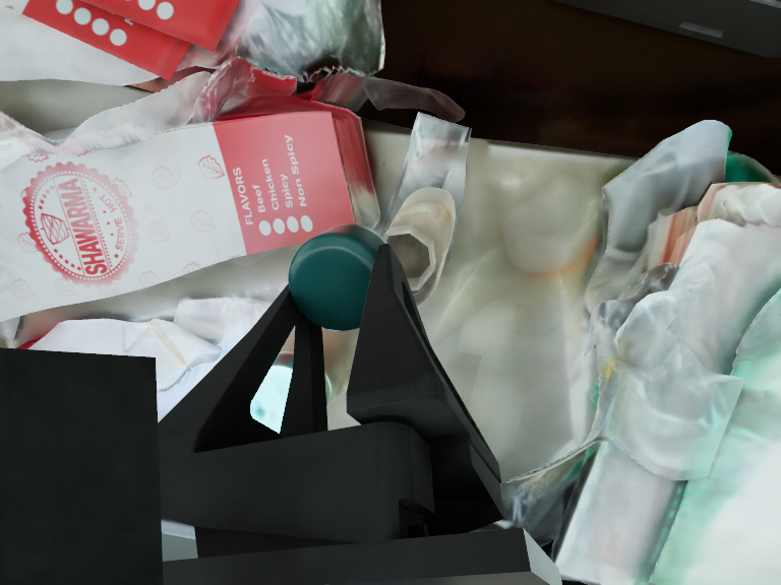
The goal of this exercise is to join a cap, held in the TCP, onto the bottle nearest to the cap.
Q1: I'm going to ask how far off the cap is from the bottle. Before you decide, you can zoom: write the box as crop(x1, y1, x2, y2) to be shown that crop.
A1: crop(240, 150, 450, 360)
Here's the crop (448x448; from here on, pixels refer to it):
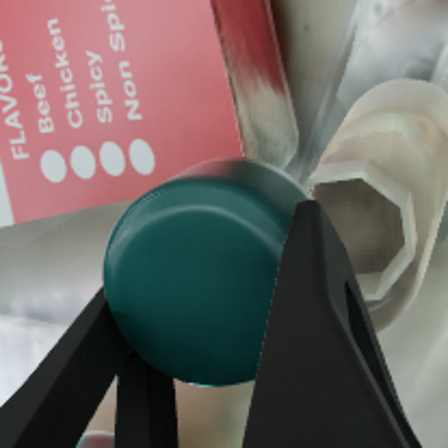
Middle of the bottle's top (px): (344, 239)
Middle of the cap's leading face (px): (238, 253)
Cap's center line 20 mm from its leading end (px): (205, 285)
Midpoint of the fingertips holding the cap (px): (227, 257)
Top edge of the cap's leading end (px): (235, 156)
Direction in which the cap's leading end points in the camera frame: [0.19, -0.31, 0.93]
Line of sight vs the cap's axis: 22 degrees
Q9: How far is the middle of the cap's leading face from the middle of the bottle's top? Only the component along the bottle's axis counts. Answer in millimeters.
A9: Hard to tell from nearly end-on: about 18 to 39 mm. A look from the side would settle it.
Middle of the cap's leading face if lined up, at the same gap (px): (326, 276)
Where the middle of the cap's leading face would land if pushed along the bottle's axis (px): (269, 220)
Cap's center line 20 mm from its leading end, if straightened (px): (211, 282)
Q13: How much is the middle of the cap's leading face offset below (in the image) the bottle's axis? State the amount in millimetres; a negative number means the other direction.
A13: -3.7
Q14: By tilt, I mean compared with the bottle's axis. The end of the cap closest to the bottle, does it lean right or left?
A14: It leans right.
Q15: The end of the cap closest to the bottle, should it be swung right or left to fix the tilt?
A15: It should be swung left.
